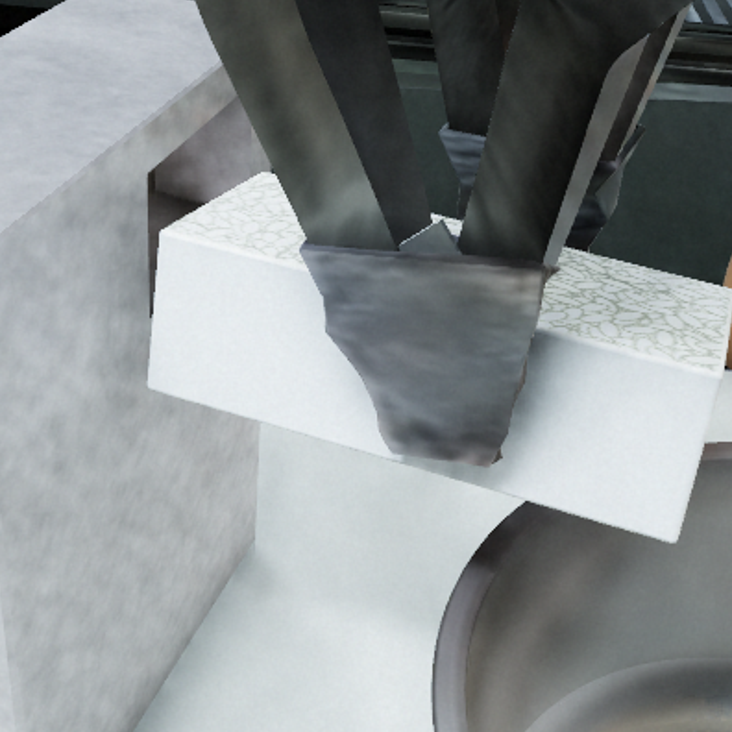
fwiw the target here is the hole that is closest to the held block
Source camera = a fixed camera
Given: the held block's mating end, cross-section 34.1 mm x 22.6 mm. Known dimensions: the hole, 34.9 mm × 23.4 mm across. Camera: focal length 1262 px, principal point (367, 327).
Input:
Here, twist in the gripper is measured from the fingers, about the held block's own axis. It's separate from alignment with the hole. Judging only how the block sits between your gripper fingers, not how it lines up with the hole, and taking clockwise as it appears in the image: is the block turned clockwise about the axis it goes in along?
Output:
Yes
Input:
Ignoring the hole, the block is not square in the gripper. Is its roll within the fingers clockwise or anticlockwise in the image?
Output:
Clockwise
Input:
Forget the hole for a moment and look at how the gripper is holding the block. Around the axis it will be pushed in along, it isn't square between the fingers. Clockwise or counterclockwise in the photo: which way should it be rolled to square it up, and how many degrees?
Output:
counterclockwise, 3 degrees
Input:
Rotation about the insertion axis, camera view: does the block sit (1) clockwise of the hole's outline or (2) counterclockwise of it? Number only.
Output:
1
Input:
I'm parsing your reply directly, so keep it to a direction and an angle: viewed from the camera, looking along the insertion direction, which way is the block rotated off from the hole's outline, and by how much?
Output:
clockwise 11°
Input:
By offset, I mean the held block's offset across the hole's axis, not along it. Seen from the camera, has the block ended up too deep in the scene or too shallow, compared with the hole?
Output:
Too shallow
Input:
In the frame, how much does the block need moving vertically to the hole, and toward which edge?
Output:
10.6 mm, toward the top edge
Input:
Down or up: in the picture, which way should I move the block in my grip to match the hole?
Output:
up
